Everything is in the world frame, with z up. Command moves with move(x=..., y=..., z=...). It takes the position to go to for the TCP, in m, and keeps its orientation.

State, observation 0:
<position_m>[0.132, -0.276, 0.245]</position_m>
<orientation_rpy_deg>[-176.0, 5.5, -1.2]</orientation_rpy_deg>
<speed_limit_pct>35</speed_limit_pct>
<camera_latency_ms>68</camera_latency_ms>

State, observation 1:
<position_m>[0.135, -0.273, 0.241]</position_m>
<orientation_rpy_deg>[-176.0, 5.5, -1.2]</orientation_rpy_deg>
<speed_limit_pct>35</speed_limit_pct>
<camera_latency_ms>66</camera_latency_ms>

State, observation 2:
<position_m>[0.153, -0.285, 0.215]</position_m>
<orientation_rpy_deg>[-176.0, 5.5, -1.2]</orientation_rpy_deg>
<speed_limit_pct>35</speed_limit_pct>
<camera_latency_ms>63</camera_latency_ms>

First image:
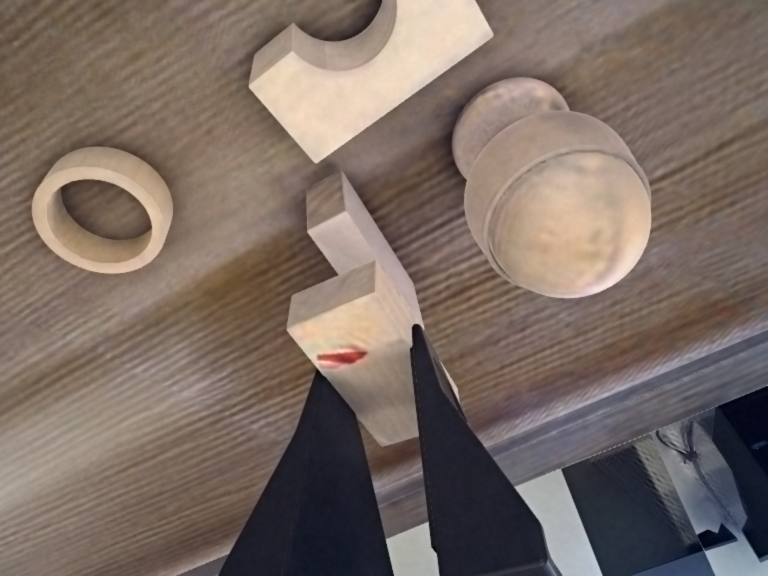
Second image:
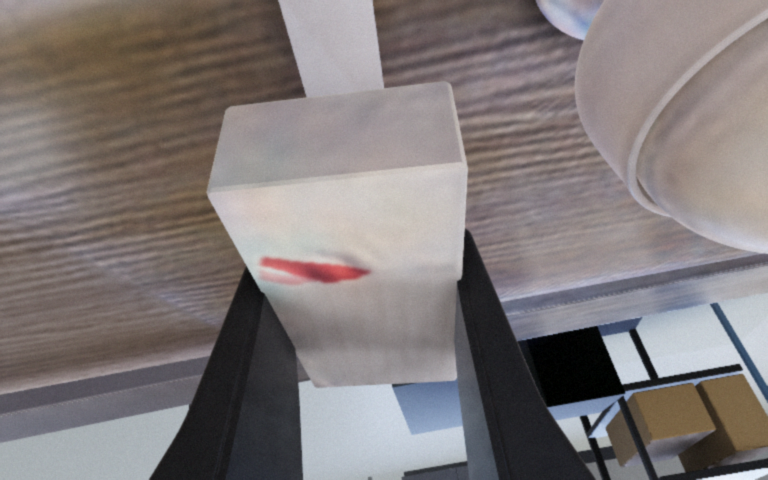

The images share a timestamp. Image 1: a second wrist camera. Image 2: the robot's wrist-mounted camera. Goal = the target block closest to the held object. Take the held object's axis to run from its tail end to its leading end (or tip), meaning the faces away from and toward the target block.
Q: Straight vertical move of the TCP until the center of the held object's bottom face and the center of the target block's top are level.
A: move(x=0.153, y=-0.285, z=0.187)
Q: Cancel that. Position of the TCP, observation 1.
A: [0.135, -0.273, 0.241]
